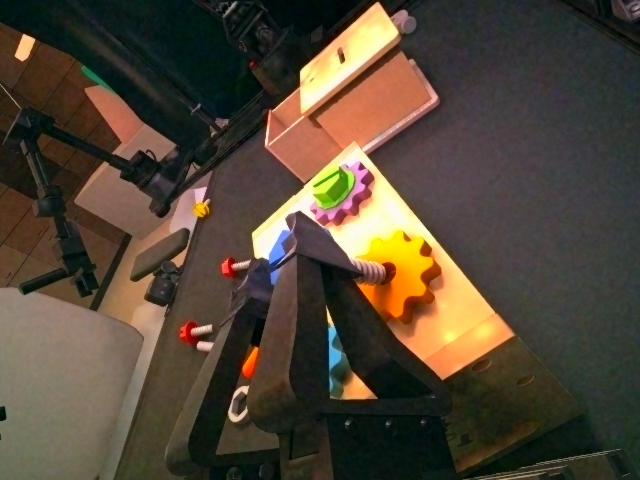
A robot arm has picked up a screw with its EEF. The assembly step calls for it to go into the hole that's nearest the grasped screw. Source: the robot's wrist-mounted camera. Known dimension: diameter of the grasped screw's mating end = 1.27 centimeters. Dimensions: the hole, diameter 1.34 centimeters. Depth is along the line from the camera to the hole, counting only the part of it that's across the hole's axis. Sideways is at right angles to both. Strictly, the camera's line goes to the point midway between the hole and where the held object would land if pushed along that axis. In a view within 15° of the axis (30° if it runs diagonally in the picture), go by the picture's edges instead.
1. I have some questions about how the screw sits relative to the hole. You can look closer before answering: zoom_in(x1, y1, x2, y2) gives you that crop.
zoom_in(340, 220, 440, 320)
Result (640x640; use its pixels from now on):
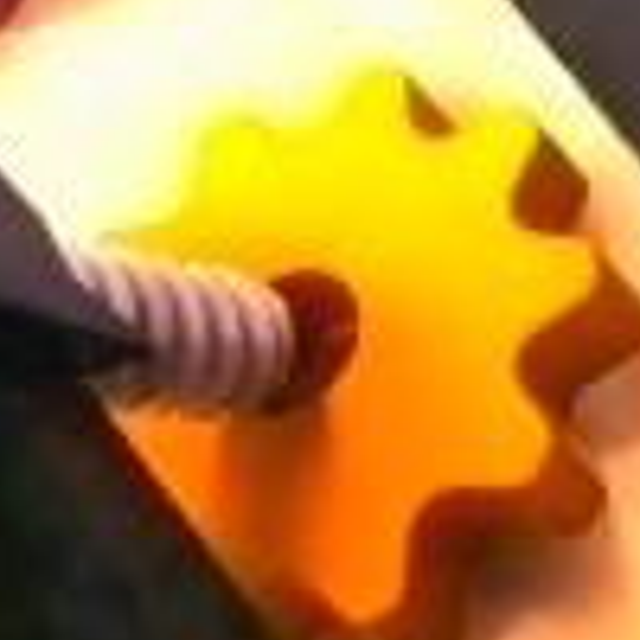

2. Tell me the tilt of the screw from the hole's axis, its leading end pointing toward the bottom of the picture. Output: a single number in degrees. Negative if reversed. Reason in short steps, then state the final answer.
Leading end at (245, 344)
10 mm back along its center line: (162, 330)
If it were straight, that would be at (176, 285)
The difference has a component of 43.4 px toward the bottom of the picture
At about 12.77 px/mm, that's 43.4 / 12.77 = 3.4 mm
Its tail end leans asin(3.4 / 10) = 20° that way, so its leading end points toward the top of the picture
So: -20

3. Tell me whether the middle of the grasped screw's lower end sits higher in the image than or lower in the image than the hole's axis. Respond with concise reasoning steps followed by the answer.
Leading end at (245, 344), hole at (286, 341)
Gap along the axis ≈ 3.9 mm
Pushed straight in, it lands at (271, 366)
Its miss has a component of 29.0 px toward the bottom of the picture
Scale that way ≈ 12.2 px/mm
Offset = 29.0 / 12.2 = 2.4 mm
So: lower
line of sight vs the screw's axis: 40 degrees
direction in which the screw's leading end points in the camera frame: [0.75, 0.17, 0.64]
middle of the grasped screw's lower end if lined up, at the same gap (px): (261, 319)
